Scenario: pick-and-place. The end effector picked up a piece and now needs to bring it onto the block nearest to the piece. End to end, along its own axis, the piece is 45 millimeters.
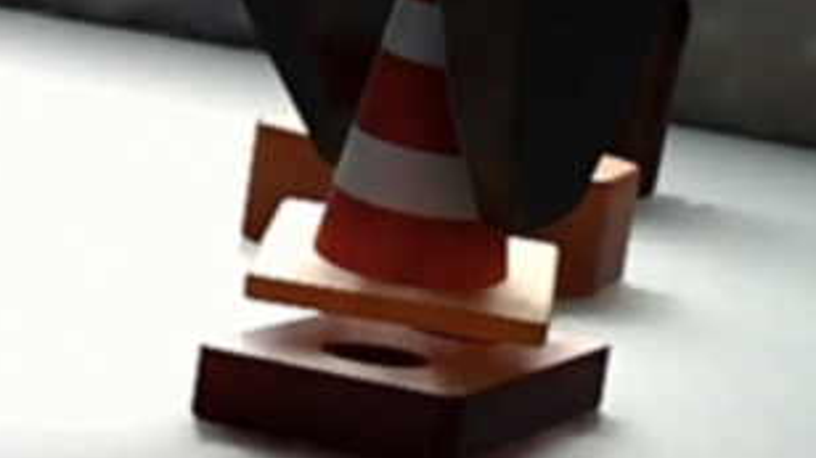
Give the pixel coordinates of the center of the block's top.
(419, 341)
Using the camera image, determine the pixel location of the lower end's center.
(407, 284)
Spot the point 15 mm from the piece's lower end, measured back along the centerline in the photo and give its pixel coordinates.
(432, 136)
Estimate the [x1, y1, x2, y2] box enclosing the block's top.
[190, 294, 615, 399]
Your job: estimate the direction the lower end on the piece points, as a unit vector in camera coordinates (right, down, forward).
[-0.21, 0.95, 0.24]
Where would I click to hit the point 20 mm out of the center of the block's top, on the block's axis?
(450, 137)
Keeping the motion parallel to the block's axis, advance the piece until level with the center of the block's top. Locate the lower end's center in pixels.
(400, 329)
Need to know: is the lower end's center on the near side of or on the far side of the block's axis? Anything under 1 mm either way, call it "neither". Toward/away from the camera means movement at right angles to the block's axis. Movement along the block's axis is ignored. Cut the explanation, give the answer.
far side
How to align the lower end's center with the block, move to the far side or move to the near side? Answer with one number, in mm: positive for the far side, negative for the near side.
-5.2
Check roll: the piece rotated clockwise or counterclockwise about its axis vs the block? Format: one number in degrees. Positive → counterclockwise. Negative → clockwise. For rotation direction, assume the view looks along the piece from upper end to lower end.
+19
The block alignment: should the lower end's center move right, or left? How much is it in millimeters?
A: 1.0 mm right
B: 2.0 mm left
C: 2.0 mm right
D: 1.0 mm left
C
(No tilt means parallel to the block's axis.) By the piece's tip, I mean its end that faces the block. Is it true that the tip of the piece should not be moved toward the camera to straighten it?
No
